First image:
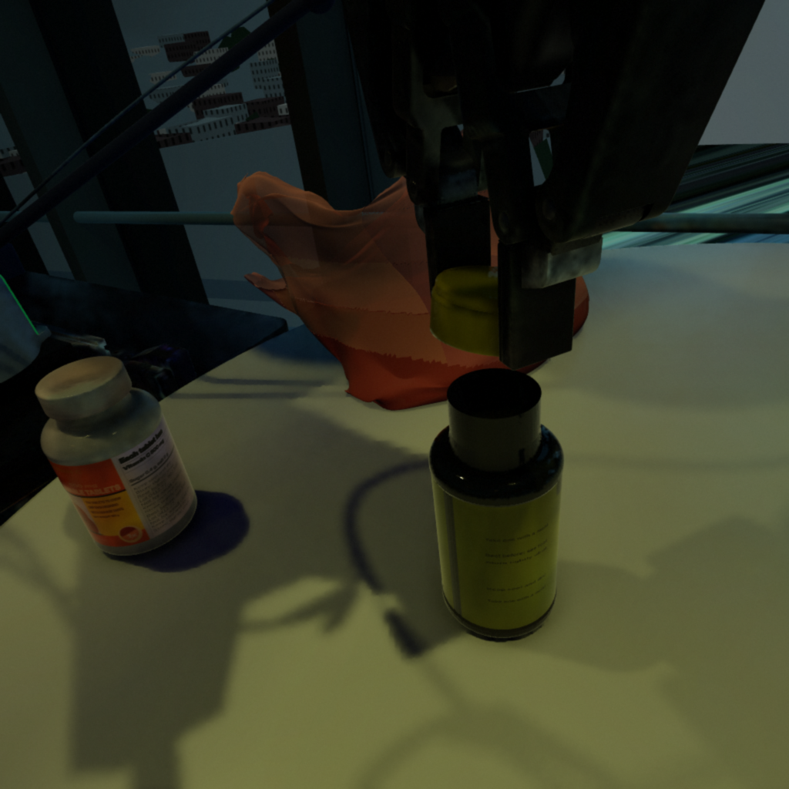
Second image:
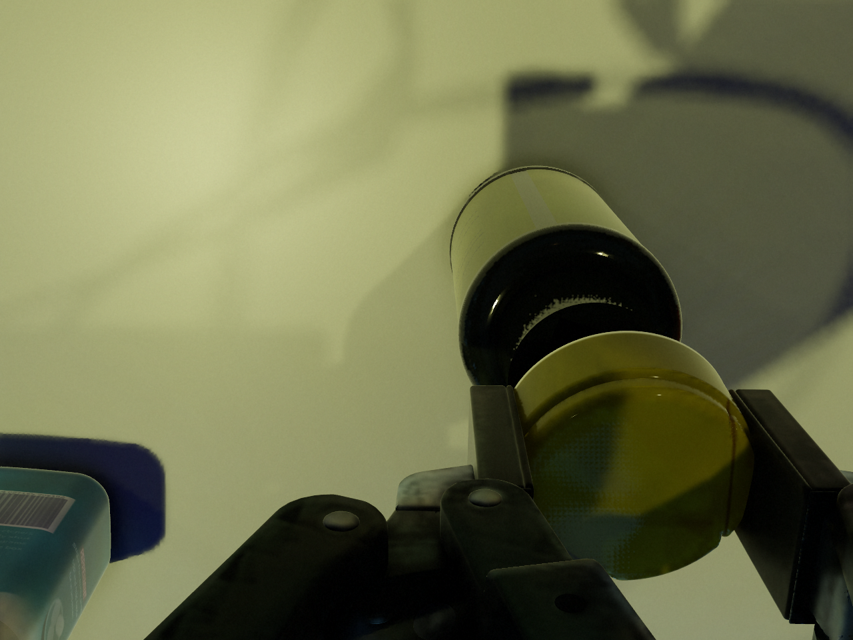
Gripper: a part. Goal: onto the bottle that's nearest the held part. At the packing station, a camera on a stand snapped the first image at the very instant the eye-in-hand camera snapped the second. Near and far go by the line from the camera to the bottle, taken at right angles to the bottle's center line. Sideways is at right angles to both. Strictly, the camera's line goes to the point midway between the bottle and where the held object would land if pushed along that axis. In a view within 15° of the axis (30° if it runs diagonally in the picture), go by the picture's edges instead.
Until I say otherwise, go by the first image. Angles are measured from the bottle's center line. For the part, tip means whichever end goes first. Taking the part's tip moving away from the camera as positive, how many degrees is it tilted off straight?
-6.3°

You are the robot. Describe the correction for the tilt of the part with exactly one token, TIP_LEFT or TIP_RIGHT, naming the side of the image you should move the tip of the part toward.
TIP_RIGHT

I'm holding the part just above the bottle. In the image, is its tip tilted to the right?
No
